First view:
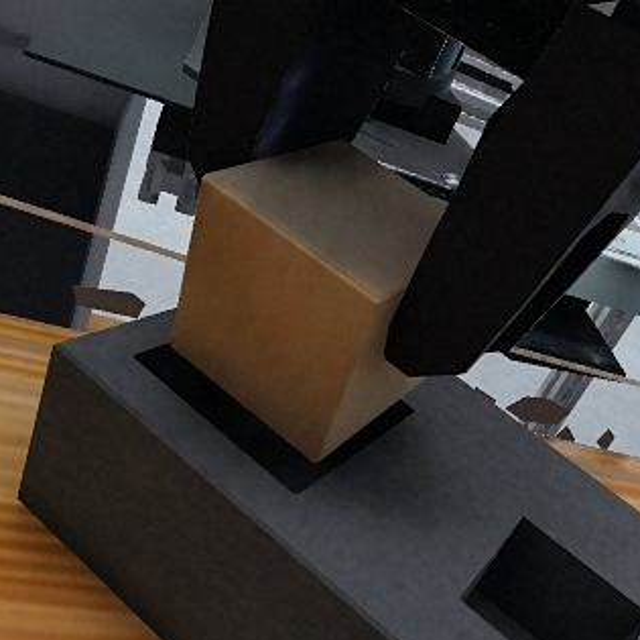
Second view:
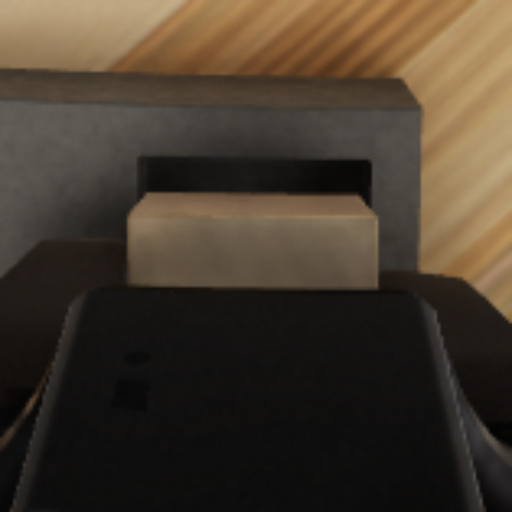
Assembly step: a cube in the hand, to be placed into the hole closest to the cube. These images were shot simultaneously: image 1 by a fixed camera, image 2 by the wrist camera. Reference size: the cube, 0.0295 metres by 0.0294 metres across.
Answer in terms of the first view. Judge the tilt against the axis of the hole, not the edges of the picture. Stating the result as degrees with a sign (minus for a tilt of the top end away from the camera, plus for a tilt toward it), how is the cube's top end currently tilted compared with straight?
+7°
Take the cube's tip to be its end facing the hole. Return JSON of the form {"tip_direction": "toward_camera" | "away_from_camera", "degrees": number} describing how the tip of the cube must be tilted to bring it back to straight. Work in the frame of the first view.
{"tip_direction": "toward_camera", "degrees": 7}
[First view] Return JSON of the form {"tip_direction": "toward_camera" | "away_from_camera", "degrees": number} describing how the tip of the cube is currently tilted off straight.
{"tip_direction": "away_from_camera", "degrees": 7}
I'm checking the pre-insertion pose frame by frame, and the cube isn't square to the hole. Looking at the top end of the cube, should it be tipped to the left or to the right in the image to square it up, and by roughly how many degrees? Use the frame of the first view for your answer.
To the right, about 4°
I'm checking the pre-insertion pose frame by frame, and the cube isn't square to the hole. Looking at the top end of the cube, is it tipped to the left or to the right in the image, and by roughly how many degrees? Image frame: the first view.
To the left, about 4°
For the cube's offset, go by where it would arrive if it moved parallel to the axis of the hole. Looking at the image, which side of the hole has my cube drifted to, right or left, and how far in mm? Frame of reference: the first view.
Right, 1.5 mm
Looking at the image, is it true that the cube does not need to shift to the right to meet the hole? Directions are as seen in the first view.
Yes
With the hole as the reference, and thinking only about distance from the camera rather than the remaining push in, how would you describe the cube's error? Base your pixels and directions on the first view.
Further from the camera than the target
